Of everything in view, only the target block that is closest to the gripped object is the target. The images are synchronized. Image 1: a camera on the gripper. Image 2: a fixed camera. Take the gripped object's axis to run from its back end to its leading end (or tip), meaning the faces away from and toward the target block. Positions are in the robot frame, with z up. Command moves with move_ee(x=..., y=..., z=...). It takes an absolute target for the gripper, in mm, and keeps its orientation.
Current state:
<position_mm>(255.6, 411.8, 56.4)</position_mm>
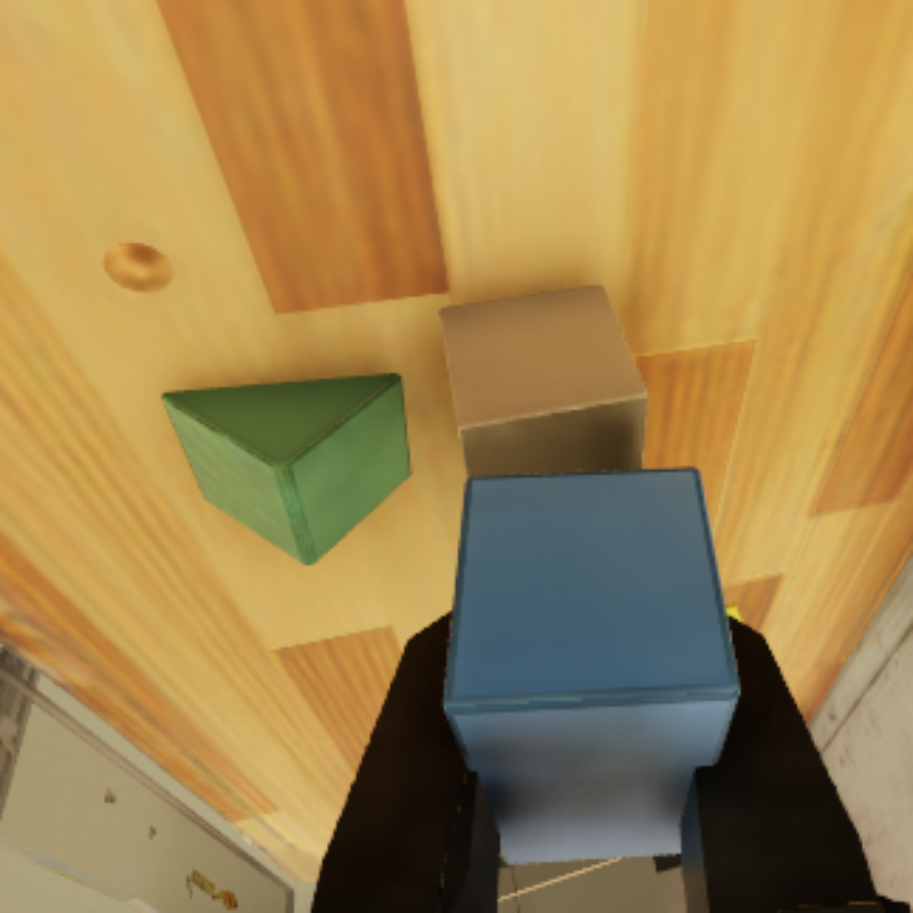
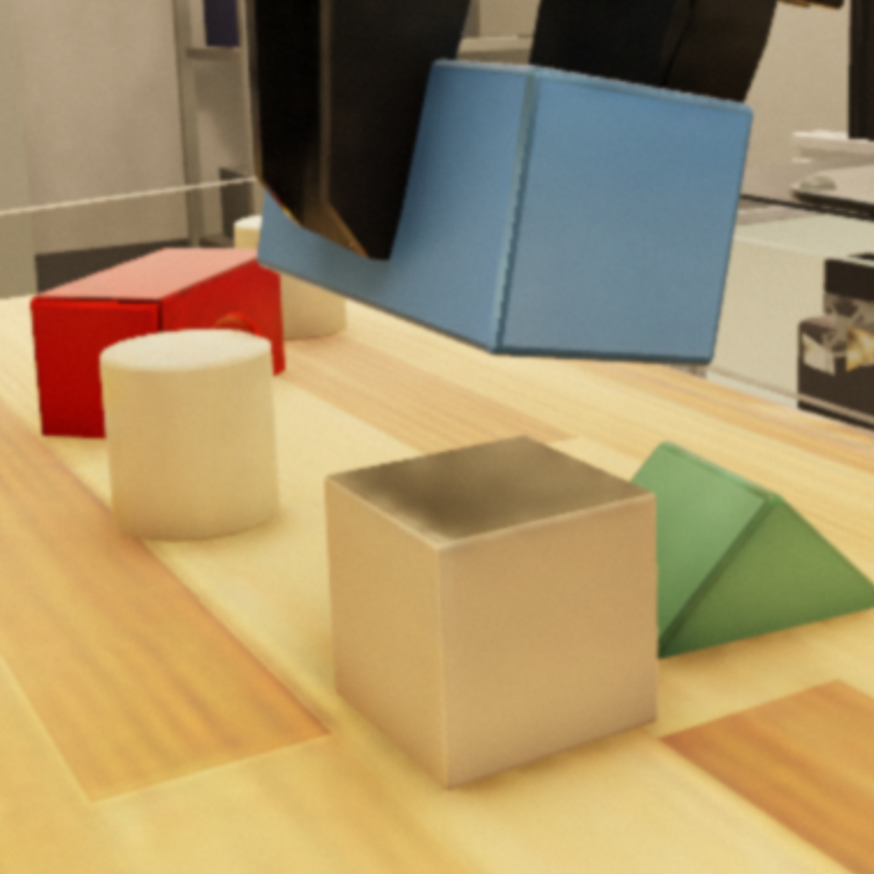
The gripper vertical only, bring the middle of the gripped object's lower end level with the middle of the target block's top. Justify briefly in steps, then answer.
Now at (255.6, 411.8, 56.4)
Move by (0.0, 0.0, -20.1)
x: 255.6 + 0.0 = 255.6
y: 411.8 + 0.0 = 411.8
z: 56.4 - 20.1 = 36.3
Answer: move_ee(x=255.6, y=411.8, z=36.3)
